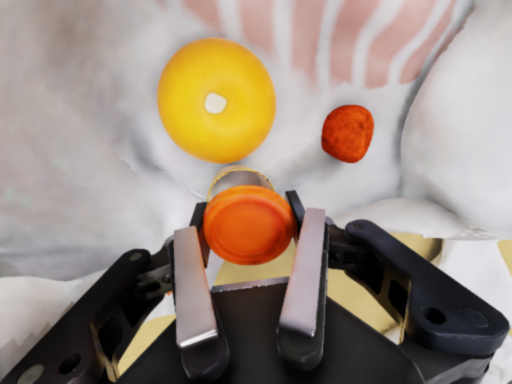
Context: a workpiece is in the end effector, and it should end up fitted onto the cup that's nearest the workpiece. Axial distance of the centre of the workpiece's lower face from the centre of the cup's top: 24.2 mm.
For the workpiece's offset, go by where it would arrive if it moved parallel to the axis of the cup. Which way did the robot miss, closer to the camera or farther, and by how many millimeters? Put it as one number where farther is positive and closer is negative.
+4.6 mm

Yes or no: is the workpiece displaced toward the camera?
No

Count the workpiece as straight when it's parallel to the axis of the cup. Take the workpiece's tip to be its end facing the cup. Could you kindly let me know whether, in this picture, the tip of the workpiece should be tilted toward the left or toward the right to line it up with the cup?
The tip should be tilted toward the left.

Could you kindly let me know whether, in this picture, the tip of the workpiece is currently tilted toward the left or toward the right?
The tip is tilted toward the right.

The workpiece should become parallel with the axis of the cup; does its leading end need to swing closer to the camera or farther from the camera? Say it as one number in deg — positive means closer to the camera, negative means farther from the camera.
-2

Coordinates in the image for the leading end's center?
(248, 224)

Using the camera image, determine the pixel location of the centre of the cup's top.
(242, 200)

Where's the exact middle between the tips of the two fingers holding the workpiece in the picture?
(248, 207)

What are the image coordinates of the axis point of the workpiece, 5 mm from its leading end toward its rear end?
(248, 229)

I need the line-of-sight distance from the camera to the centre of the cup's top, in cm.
16.3 cm

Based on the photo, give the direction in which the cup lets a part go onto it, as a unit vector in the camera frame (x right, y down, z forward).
[-0.19, -0.35, 0.92]

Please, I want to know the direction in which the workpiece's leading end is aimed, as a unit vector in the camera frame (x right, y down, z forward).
[-0.03, -0.44, 0.90]

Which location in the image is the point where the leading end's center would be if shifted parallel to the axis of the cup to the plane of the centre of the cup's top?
(243, 207)
